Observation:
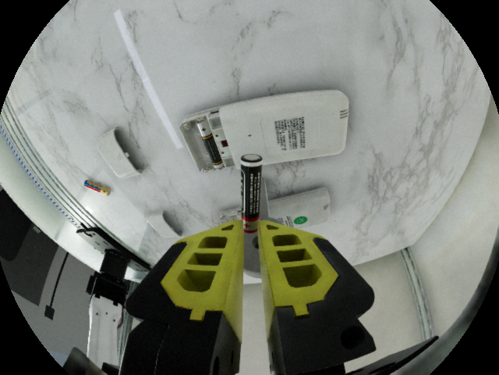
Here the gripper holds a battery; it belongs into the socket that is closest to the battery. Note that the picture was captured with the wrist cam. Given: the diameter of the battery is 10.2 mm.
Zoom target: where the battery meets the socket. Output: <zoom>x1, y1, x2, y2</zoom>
<zoom>170, 150, 310, 290</zoom>
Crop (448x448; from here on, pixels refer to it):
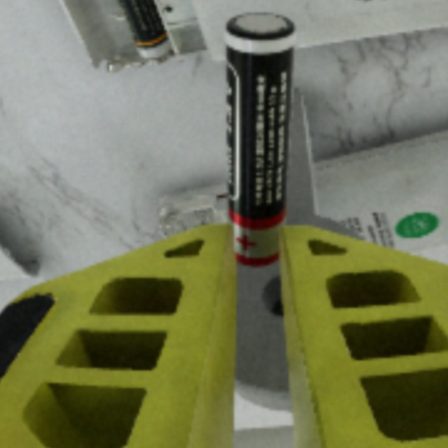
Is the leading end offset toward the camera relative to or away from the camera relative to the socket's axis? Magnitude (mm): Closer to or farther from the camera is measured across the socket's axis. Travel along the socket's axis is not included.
Toward, 5.3 mm
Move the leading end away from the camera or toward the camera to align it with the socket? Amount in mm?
Away, 5.3 mm
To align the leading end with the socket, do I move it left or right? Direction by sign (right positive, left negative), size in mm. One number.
2.6
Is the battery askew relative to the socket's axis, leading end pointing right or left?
Left
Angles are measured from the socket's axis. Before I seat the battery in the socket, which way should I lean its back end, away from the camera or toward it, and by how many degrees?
Toward the camera, by 11.0 degrees.
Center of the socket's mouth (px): (285,294)
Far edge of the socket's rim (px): (278,275)
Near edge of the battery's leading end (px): (264,272)
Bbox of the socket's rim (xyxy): [261, 274, 309, 316]
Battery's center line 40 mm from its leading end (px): (260,51)
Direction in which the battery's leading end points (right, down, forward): [-0.01, 0.87, 0.50]
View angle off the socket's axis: 29.0°
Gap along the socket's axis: 28.2 mm
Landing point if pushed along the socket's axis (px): (282,317)
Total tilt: 19.6°
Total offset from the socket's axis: 5.9 mm
